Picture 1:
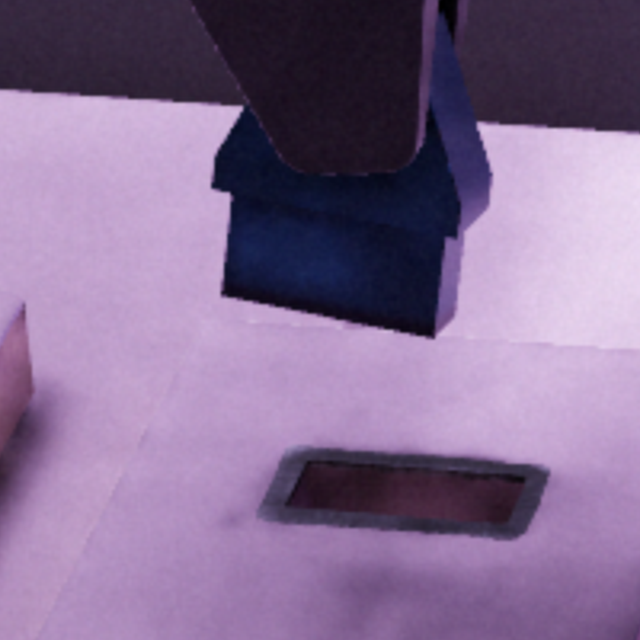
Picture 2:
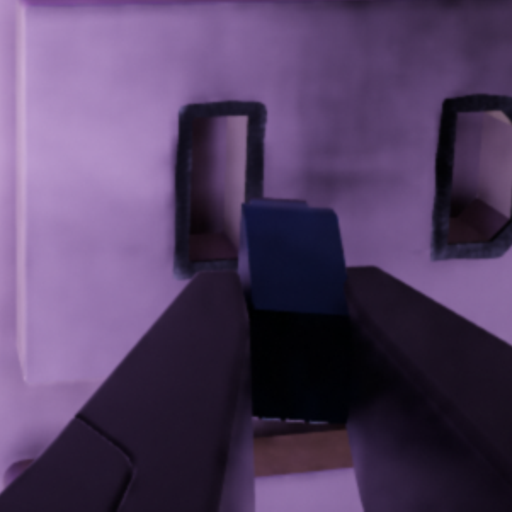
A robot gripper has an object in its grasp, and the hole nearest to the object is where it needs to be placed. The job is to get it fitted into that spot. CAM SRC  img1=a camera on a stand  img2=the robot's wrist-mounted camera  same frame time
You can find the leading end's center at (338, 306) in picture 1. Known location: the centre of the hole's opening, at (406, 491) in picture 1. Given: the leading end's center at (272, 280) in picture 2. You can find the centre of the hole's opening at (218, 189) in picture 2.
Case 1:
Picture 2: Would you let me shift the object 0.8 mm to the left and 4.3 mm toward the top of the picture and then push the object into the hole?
Not yet. Swing the object's back end 14 degrees to the right and 7 degrees toward the bottom of the picture, pivoting on its leading end. Turn it 2 degrees anticlockwise, as seen from its back end. Then make that move, and guide it straight in.

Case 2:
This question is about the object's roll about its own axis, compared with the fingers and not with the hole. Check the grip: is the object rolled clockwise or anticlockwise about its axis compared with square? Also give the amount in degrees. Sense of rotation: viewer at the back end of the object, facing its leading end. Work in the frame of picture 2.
clockwise, 6 degrees

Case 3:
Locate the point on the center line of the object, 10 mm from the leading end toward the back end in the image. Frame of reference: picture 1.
(351, 192)

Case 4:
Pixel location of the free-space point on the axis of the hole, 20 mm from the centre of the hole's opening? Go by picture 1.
(389, 288)

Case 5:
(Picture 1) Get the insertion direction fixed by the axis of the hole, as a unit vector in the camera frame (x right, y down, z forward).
[0.04, 0.86, 0.50]

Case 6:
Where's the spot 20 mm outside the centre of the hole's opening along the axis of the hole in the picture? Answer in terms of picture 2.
(270, 249)

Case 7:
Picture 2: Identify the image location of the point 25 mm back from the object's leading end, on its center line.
(299, 364)

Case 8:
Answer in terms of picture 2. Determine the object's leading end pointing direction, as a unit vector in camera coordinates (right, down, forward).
[0.06, -0.06, 1.00]

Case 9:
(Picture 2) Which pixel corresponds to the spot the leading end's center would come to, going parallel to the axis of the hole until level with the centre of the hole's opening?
(224, 220)

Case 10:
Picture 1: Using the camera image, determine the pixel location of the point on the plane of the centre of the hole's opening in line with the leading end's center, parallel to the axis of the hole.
(355, 493)
